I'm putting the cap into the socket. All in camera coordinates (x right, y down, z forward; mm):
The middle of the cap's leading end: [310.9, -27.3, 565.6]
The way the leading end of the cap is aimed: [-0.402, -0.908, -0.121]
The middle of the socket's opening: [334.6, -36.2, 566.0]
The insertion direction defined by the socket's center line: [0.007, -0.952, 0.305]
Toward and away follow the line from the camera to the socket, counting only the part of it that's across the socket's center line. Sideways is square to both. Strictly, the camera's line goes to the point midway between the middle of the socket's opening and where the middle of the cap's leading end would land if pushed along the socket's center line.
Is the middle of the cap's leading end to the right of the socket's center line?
no

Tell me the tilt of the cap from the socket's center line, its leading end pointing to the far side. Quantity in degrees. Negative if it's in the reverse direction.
-34

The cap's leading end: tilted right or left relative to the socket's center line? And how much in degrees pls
left, 8°
